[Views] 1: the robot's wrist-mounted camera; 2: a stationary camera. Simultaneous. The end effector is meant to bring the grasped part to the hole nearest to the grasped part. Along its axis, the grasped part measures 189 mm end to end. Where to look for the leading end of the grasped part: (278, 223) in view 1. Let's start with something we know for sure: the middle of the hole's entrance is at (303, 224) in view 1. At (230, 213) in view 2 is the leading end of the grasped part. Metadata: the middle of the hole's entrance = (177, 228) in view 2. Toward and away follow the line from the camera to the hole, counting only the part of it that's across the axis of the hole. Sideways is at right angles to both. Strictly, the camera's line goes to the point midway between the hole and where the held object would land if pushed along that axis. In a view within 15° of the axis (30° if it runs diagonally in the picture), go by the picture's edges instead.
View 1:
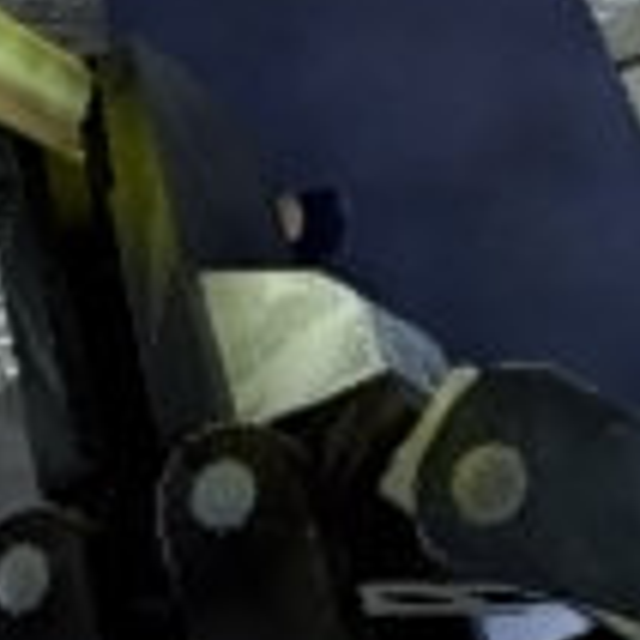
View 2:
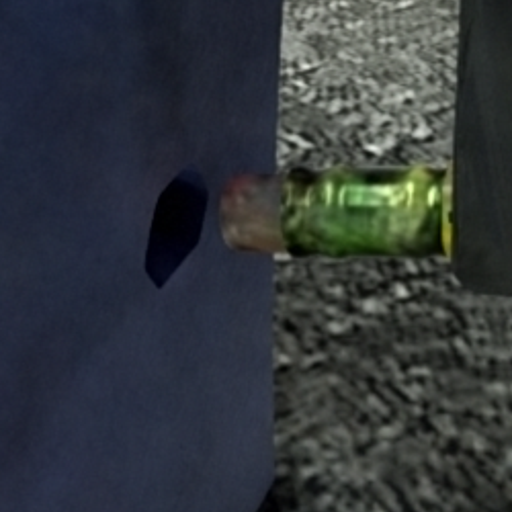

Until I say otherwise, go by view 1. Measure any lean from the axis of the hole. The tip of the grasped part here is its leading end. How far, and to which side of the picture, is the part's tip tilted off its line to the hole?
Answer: 13° to the right
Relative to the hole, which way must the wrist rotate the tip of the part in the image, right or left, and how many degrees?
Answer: Left, 13 degrees
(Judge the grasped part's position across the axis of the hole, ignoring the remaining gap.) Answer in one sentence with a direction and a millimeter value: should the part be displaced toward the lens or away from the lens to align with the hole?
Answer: It should be displaced 1.2 mm away from the lens.
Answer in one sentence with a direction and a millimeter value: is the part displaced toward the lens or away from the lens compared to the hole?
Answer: It is displaced 1.2 mm toward the lens.
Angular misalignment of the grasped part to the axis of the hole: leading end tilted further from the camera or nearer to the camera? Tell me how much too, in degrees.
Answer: 9 degrees further
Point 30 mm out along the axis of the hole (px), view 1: (192, 63)
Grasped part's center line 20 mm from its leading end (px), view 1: (180, 170)
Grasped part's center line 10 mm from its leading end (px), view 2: (350, 212)
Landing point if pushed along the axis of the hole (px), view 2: (187, 200)
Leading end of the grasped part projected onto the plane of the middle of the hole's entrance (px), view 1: (292, 243)
